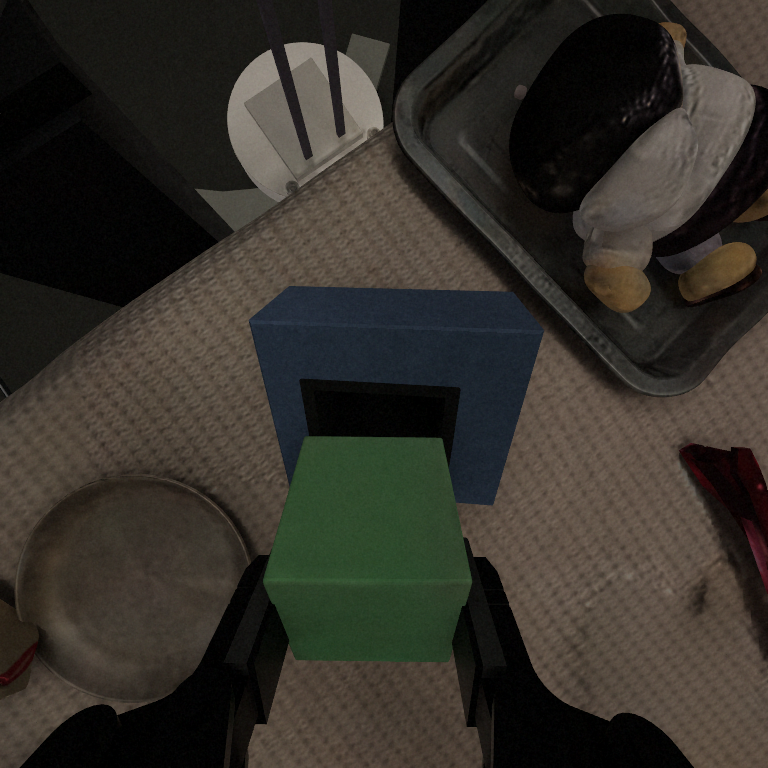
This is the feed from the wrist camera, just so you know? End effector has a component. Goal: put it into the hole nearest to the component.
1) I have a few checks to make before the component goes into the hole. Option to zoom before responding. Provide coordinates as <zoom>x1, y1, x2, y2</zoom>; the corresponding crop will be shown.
<zoom>140, 340, 540, 740</zoom>
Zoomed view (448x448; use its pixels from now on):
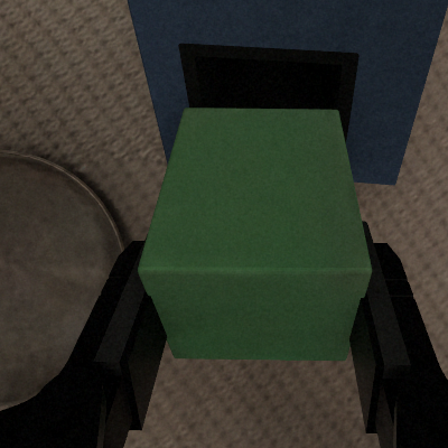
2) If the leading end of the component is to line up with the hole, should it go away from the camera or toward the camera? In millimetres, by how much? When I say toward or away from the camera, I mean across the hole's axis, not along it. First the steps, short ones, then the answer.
Leading end at (263, 159), hole at (268, 115)
Gap along the axis ≈ 15.1 mm
Pushed straight in, it lands at (267, 128)
Its miss has a component of 13.3 px away from the camera
Scale that way ≈ 1.86 px/mm
Offset = 13.3 / 1.86 = 7.2 mm
=> Toward, 7.2 mm
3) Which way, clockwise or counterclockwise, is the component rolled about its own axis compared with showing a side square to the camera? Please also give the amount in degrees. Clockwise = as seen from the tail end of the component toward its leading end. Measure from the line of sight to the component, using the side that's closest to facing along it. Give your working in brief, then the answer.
Across its leading end, its midline runs from (193, 158) to (333, 159)
Square to the camera, that would run from (193, 155) to (333, 162)
So it's rolled about 3° counterclockwise
=> Counterclockwise, 3 degrees
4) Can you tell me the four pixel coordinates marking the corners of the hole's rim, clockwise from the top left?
(194, 56), (342, 64), (330, 164), (209, 155)
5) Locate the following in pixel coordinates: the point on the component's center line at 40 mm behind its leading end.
(257, 280)
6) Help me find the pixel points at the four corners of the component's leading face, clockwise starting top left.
(183, 106), (340, 107), (328, 201), (201, 200)
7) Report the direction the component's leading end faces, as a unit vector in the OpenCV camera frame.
[0.02, -0.55, 0.84]
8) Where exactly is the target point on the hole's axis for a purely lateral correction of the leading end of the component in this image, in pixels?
(263, 145)
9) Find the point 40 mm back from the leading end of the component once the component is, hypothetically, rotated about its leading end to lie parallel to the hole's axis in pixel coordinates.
(245, 279)
